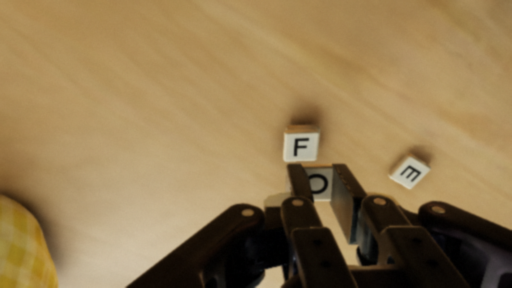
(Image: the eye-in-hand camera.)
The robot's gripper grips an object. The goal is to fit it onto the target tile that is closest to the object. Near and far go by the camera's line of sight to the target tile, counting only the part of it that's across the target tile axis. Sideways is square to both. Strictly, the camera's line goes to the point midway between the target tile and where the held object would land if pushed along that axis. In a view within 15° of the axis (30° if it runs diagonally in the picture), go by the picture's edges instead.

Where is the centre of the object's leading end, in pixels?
[314, 180]

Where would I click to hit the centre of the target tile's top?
[301, 147]

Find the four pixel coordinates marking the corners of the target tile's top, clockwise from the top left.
[285, 132], [320, 131], [317, 161], [283, 162]

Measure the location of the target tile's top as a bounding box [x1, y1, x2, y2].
[283, 131, 320, 162]

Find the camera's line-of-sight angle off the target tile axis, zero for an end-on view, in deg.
32.4 degrees

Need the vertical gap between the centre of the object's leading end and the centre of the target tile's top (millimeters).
24.3 mm

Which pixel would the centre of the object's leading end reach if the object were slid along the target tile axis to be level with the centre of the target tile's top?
[304, 154]

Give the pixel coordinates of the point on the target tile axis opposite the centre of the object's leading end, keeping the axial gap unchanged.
[311, 172]

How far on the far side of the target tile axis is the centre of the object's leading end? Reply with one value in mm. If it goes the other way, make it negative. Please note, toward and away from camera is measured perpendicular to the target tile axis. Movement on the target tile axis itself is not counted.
5.4

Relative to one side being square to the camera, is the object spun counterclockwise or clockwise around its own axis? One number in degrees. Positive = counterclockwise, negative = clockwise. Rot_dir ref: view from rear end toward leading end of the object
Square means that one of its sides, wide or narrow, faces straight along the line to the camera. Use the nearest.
-24.1

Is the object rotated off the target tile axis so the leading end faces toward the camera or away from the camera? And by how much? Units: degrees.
Away, 10.8 degrees
